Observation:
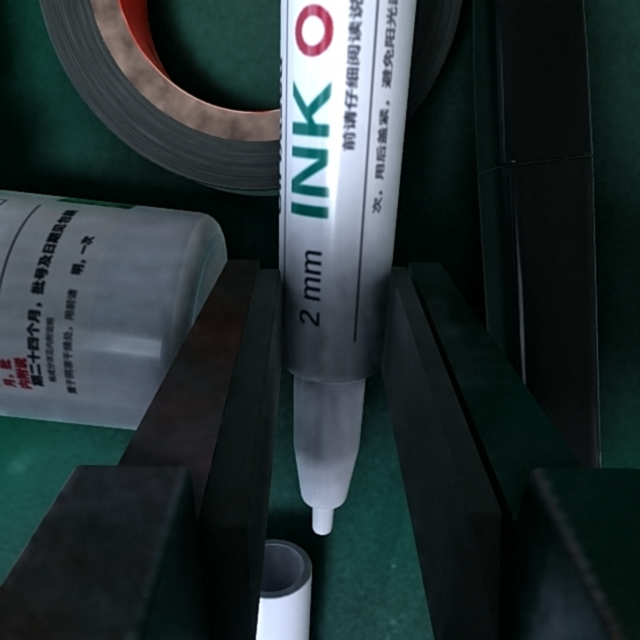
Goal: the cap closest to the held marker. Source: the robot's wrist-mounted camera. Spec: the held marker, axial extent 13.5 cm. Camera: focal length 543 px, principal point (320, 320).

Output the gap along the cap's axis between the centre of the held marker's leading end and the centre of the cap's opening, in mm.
12.7
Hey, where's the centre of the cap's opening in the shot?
(271, 566)
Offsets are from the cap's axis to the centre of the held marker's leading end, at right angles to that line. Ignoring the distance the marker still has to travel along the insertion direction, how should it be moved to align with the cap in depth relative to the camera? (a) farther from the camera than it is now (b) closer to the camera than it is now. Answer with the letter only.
a
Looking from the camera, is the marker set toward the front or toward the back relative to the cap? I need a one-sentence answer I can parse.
It is set toward the front.
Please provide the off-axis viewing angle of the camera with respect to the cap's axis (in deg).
46.9
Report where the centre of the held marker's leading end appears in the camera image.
(322, 532)
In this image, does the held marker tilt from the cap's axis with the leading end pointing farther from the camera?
Yes
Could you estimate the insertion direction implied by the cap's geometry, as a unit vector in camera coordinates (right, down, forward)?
[-0.03, 0.95, 0.32]
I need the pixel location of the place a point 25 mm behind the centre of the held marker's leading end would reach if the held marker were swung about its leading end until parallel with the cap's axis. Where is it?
(327, 396)
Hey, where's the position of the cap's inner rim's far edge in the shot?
(273, 544)
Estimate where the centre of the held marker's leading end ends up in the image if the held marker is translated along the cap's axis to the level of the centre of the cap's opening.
(319, 593)
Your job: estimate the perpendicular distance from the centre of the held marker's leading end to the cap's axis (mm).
10.5
